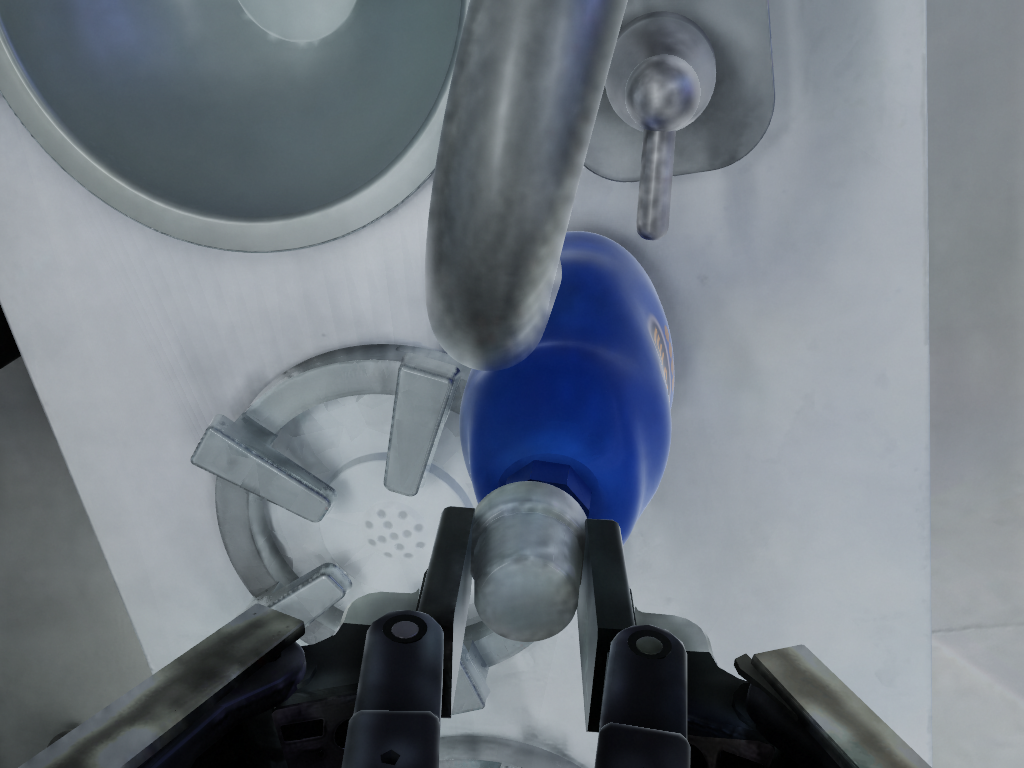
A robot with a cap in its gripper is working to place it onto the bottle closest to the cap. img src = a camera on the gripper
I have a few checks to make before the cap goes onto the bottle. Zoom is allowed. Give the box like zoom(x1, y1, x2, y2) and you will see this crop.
zoom(450, 440, 640, 630)
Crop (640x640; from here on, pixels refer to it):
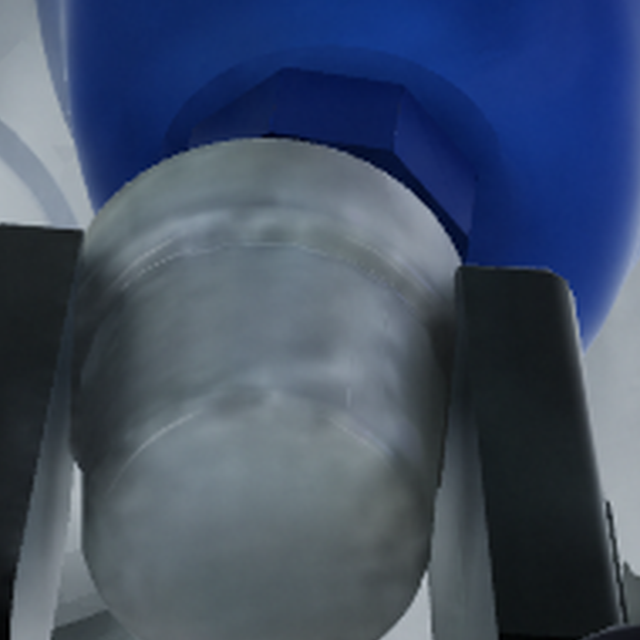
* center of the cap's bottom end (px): (266, 311)
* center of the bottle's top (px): (313, 267)
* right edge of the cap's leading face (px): (466, 346)
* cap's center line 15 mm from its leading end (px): (261, 456)
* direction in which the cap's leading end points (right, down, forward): [0.03, -0.41, 0.91]
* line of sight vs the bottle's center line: 33°
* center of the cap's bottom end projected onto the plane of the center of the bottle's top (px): (277, 264)

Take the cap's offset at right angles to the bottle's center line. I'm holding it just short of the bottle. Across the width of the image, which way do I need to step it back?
To the right.

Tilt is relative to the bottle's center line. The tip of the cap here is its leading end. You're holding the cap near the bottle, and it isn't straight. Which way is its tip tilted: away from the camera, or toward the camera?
away

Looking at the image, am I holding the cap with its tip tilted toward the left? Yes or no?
Yes

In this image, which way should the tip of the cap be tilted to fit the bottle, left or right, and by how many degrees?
Right, 6 degrees
